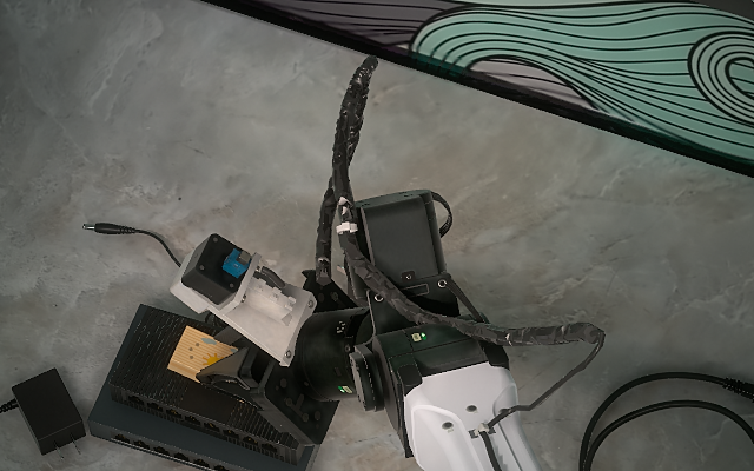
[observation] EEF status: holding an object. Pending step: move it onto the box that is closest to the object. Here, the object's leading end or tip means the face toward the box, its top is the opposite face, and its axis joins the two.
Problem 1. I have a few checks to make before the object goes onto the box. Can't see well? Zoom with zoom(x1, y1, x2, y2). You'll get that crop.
zoom(10, 71, 410, 471)
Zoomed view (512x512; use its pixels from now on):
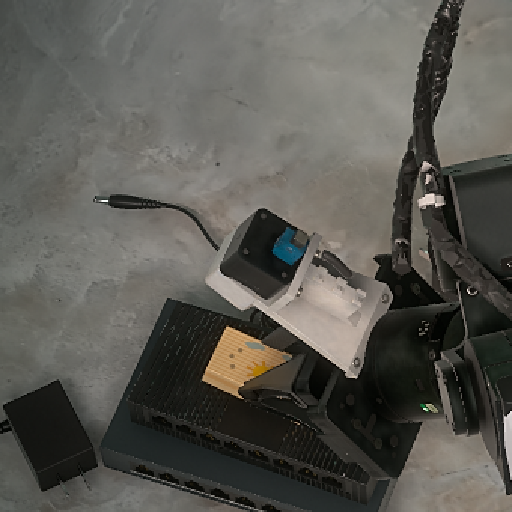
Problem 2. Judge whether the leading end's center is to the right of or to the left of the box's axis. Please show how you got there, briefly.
Leading end at (261, 381), box at (270, 390)
Gap along the axis ≈ 8.1 mm
Pushed straight on, it lands at (261, 388)
Its miss has a component of 7.9 px left
Scale that way ≈ 1.84 px/mm
Offset = 7.9 / 1.84 = 4.3 mm
Answer: left
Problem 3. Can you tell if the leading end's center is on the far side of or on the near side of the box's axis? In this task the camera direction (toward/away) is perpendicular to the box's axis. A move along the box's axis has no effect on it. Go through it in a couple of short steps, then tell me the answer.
Leading end at (261, 381), box at (270, 390)
Gap along the axis ≈ 8.1 mm
Pushed straight on, it lands at (261, 388)
Its miss has a component of 3.7 px to the far side
Scale that way ≈ 1.62 px/mm
Offset = 3.7 / 1.62 = 2.3 mm
Answer: far side
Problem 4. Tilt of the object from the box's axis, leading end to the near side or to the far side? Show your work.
Leading end at (261, 381)
10 mm back along its center line: (264, 374)
If it were straight, that would be at (260, 372)
The difference has a component of 1.9 px to the near side
At about 1.63 px/mm, that's 1.9 / 1.63 = 1.2 mm
Its top leans asin(1.2 / 10) = 7° that way, so its leading end points to the far side
Answer: far side
